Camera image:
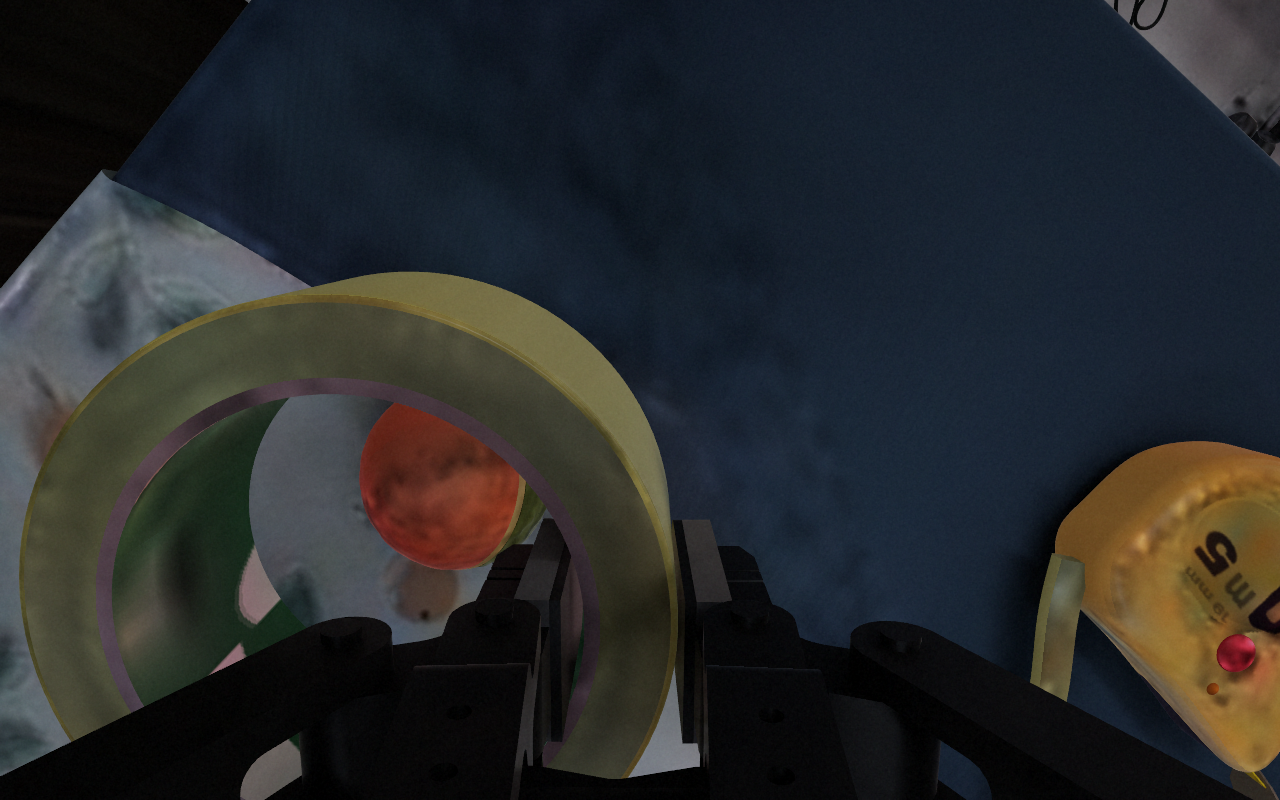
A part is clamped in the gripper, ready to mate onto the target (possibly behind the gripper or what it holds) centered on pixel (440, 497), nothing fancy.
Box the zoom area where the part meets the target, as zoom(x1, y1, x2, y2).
zoom(90, 0, 840, 750)
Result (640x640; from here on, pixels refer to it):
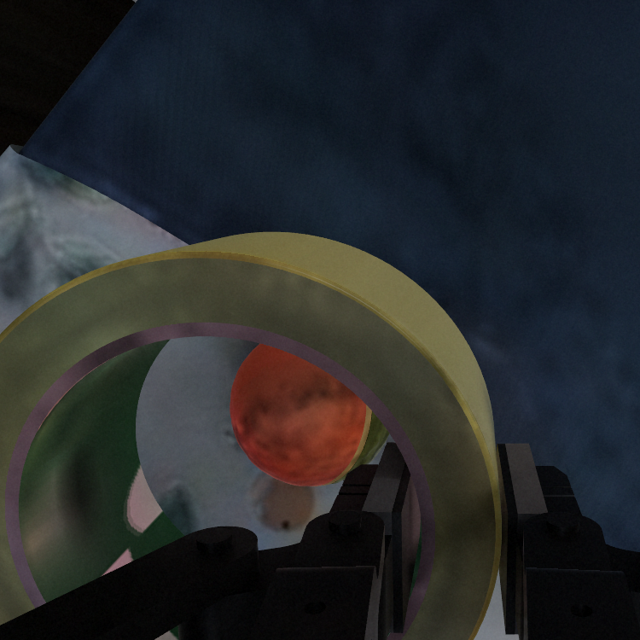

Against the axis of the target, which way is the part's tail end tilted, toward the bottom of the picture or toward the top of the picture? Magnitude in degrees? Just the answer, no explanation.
5° down

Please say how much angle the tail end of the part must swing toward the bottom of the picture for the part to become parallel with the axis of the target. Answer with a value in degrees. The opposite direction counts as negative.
-5

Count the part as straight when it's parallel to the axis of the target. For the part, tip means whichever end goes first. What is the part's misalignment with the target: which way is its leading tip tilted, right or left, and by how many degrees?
Right, 3 degrees

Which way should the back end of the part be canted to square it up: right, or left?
It should be canted right.

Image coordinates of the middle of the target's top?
(298, 424)

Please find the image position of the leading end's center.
(285, 442)

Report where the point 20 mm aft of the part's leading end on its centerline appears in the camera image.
(262, 474)

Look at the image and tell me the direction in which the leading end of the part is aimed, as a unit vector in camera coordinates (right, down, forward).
[0.01, -0.22, 0.98]

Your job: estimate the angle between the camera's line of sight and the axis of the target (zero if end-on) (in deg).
18

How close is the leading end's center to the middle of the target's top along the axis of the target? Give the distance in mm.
18 mm

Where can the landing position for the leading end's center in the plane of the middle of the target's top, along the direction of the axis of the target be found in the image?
(298, 424)
